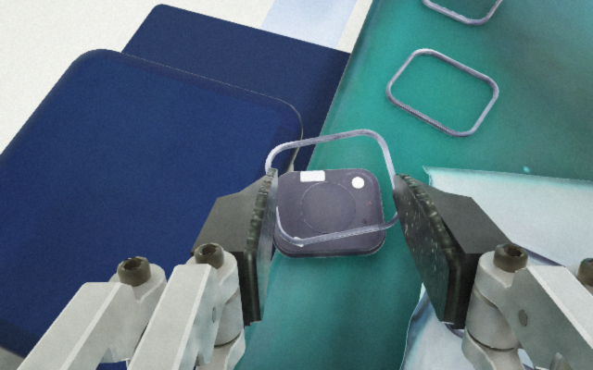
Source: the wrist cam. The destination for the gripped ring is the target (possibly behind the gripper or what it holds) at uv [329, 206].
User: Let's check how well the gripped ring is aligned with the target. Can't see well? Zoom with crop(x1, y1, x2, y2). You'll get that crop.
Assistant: crop(250, 80, 450, 280)
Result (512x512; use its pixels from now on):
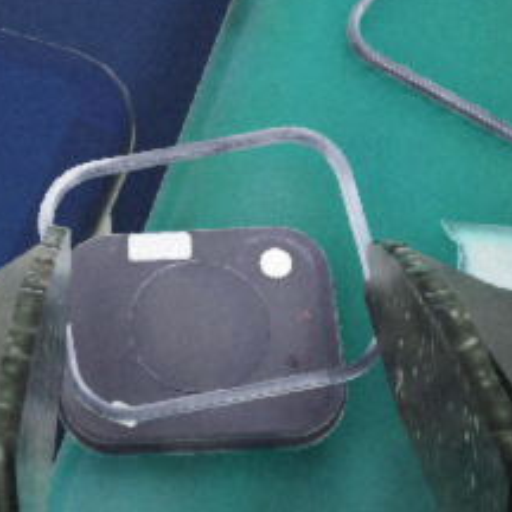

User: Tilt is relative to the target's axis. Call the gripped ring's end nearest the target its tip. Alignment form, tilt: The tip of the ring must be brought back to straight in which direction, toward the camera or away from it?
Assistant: The tip must be brought back 6° toward the camera.

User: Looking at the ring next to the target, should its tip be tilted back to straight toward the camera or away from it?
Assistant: Its tip should be tilted back toward the camera.

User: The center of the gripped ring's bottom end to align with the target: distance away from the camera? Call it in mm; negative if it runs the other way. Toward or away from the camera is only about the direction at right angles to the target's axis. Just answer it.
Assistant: -3.1

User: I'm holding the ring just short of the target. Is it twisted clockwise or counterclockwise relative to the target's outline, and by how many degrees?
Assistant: Counterclockwise, 11 degrees.

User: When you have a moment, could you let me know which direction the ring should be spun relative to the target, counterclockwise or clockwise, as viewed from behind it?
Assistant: Clockwise

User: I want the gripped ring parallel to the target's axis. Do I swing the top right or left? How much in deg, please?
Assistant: 1° left

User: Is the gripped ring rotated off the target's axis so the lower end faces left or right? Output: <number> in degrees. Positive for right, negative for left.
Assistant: -1

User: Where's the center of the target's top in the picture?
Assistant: [203, 323]

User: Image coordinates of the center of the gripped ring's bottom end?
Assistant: [210, 270]

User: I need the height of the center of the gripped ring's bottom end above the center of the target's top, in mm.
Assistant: 12.1

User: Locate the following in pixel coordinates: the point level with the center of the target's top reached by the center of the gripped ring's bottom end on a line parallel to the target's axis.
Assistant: [206, 303]
